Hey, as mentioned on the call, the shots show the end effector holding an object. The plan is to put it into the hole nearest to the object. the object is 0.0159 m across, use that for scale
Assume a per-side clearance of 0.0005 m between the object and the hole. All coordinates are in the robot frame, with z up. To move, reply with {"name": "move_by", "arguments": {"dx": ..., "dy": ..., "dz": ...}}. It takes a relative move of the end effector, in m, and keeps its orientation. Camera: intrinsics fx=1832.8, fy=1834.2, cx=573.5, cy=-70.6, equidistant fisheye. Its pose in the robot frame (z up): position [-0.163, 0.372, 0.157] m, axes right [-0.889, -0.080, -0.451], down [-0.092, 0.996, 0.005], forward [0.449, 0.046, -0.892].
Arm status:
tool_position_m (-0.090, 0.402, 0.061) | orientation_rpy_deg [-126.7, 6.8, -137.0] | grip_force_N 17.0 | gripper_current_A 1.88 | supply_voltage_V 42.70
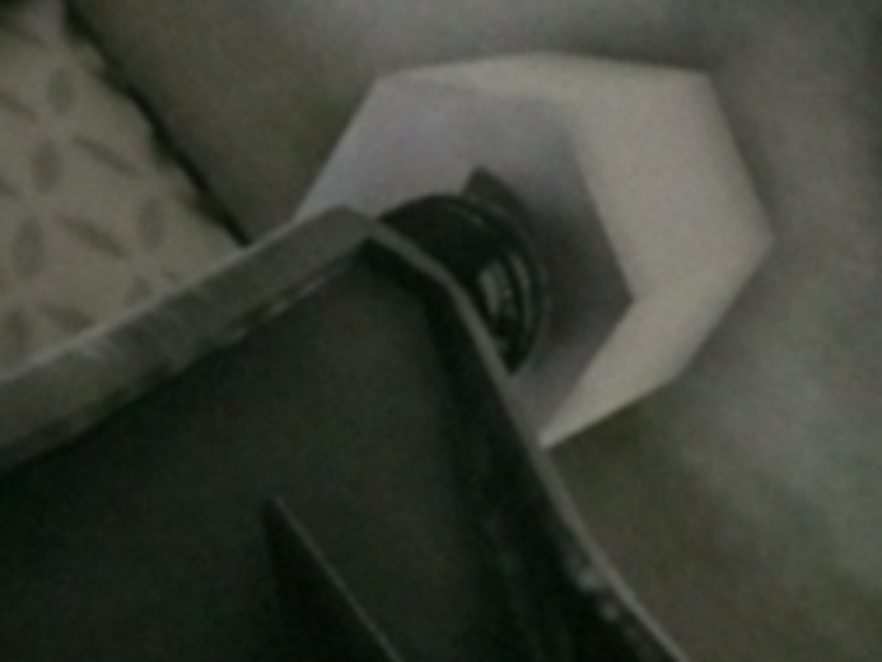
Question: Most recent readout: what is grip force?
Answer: 17.0 N

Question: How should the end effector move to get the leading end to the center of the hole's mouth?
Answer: {"name": "move_by", "arguments": {"dx": 0.002, "dy": -0.001, "dz": -0.002}}

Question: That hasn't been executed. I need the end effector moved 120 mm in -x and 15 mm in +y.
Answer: {"name": "move_by", "arguments": {"dx": -0.120, "dy": 0.015, "dz": 0.000}}
